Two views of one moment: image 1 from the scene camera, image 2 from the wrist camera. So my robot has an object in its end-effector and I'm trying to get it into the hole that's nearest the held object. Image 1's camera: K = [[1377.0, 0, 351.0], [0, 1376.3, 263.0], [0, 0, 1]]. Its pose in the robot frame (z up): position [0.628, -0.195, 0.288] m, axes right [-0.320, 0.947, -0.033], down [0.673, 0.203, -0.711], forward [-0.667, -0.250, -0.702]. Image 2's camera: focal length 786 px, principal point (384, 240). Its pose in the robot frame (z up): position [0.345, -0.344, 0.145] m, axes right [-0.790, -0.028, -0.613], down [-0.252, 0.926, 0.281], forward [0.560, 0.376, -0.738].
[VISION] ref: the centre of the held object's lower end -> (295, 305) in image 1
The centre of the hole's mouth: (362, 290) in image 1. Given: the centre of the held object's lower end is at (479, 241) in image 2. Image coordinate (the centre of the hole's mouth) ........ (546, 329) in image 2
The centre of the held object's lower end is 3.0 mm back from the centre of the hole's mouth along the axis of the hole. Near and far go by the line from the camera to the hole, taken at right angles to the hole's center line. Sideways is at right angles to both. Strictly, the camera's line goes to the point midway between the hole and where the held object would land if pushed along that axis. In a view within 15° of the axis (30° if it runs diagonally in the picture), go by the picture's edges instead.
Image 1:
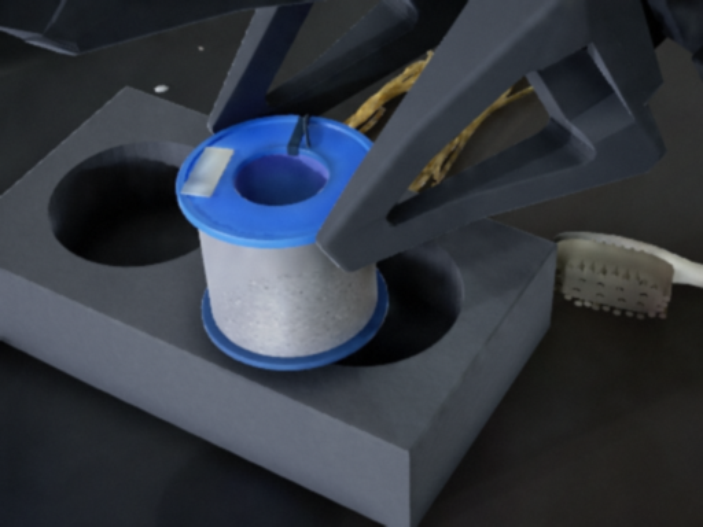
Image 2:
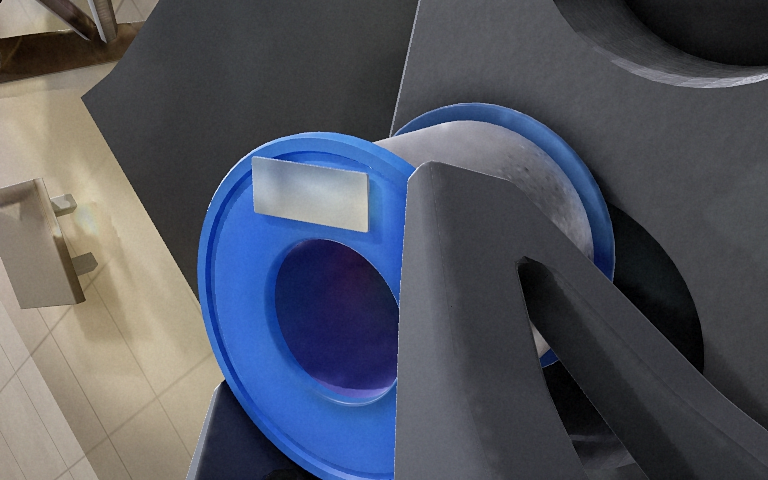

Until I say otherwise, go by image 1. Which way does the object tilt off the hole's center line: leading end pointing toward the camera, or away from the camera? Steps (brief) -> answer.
If it were straight, the object would be seen about 44° from end-on
It's seen about 48° from end-on
Its rear end leans 48 - 44 = 4° away from the camera, so its leading end points toward the camera
Answer: toward
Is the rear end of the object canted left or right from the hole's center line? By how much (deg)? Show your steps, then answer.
Leading end at (295, 305)
30 mm back along its center line: (285, 212)
If it were straight, that would be at (287, 218)
The difference has a component of 2.3 px left
At about 4.19 px/mm, that's 2.3 / 4.19 = 0.5 mm
Its rear end leans asin(0.5 / 30) = 1° that way, so its leading end points right
Answer: 1 degree left
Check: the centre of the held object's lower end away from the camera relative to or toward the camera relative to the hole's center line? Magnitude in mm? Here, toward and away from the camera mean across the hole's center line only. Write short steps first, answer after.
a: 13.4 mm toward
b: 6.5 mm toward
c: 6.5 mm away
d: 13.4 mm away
Image 1: leading end at (295, 305), hole at (362, 290)
Image 2: leading end at (479, 241), hole at (546, 329)
Let g be the gap along the axis, d the offset away from image 1's camera, and s the offset to the right in image 1
s ≈ -17.5 mm
In image 1 it looks -3.1 mm out along the axis: 0.7 g + 0.72 d + 0.03 s = -3.1
In image 2 it looks -0.8 mm out along the axis: 0.59 g - 0.7 d + 0.41 s = -0.8
Solving: g = 3.0 mm, d = -6.5 mm
Answer: b
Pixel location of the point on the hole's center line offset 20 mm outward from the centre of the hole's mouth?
(360, 234)
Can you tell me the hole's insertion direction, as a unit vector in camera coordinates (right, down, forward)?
[0.03, 0.71, 0.70]
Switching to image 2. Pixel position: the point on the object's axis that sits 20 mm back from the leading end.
(417, 275)
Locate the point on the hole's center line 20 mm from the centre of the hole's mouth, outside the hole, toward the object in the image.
(485, 377)
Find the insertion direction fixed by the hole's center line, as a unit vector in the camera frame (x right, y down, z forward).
[0.61, -0.28, 0.74]
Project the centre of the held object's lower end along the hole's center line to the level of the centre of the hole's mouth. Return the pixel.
(488, 236)
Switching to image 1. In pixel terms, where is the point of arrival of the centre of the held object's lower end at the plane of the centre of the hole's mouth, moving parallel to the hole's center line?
(296, 313)
